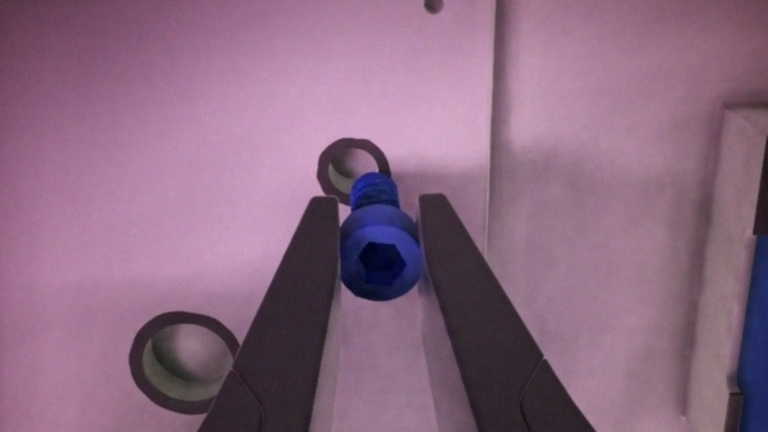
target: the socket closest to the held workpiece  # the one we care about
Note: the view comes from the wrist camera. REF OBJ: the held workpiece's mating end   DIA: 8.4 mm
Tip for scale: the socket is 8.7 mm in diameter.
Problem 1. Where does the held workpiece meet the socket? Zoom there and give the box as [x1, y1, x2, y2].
[320, 80, 480, 240]
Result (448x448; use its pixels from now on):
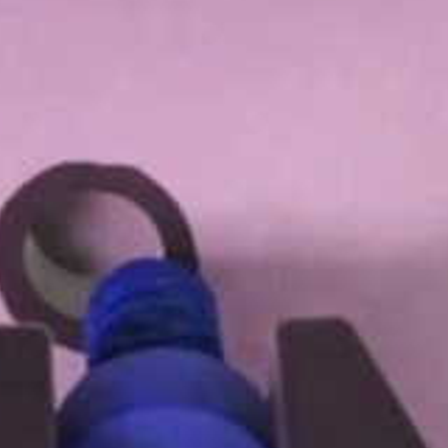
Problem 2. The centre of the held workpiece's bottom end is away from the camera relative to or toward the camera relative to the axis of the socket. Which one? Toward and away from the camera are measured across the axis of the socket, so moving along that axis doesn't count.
Away
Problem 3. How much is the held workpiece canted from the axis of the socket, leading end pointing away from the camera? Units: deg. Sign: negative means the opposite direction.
-3
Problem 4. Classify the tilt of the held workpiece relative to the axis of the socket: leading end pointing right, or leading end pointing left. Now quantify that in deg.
0 deg
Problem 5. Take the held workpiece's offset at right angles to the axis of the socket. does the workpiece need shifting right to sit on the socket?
no
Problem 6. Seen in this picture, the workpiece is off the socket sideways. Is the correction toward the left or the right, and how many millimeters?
Toward the left, 4 mm
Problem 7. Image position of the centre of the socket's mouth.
(93, 258)
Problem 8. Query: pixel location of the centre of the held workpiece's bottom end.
(151, 315)
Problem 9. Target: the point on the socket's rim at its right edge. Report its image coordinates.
(164, 258)
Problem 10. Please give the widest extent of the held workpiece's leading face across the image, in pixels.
132
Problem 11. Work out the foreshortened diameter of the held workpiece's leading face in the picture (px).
122
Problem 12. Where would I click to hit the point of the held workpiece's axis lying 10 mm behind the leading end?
(153, 378)
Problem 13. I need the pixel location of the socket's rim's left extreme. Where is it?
(22, 259)
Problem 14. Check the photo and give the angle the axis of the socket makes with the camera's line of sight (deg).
17
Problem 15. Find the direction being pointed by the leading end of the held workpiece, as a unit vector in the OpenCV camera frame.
[-0.02, -0.40, 0.92]
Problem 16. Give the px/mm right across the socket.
16.0
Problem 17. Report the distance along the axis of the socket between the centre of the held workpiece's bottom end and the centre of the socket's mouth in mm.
1 mm
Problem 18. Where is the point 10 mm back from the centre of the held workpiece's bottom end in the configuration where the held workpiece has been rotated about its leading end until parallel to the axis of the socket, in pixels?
(153, 369)
